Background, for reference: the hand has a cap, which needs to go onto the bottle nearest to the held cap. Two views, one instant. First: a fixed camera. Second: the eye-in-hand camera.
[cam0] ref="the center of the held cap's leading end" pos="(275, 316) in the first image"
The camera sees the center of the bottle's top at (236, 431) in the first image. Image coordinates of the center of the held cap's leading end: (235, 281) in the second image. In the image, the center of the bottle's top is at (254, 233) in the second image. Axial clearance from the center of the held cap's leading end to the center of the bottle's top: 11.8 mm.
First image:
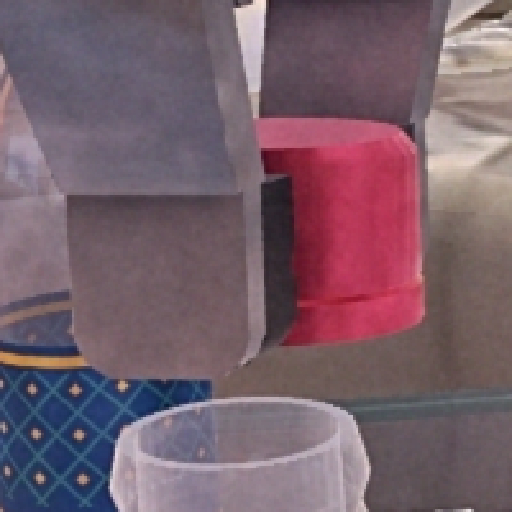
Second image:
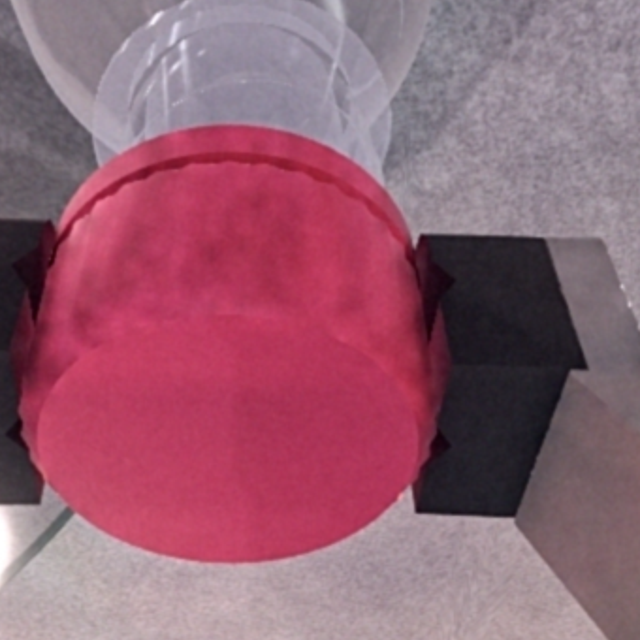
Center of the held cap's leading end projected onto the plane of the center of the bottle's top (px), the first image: (282, 425)
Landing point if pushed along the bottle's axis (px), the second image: (228, 199)
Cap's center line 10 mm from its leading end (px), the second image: (232, 363)
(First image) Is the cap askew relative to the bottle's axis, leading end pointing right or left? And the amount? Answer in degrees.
Left, 2.7 deg
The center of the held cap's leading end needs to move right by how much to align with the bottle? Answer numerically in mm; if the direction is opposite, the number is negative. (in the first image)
-4.8
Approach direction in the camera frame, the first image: [0.06, 0.98, 0.18]
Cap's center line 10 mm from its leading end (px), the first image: (273, 221)
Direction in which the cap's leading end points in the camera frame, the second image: [-0.02, -0.67, 0.74]
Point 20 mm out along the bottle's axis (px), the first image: (223, 245)
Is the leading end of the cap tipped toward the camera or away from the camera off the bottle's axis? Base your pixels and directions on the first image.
Toward
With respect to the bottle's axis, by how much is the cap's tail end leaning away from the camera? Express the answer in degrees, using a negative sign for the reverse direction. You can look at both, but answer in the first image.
3.8
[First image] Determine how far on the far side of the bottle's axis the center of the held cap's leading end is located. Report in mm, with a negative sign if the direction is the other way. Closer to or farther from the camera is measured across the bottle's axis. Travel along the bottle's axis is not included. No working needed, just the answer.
0.9
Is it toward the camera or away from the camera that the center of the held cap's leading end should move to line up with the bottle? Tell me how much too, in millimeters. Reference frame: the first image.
Toward, 0.9 mm
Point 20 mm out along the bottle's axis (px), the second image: (271, 383)
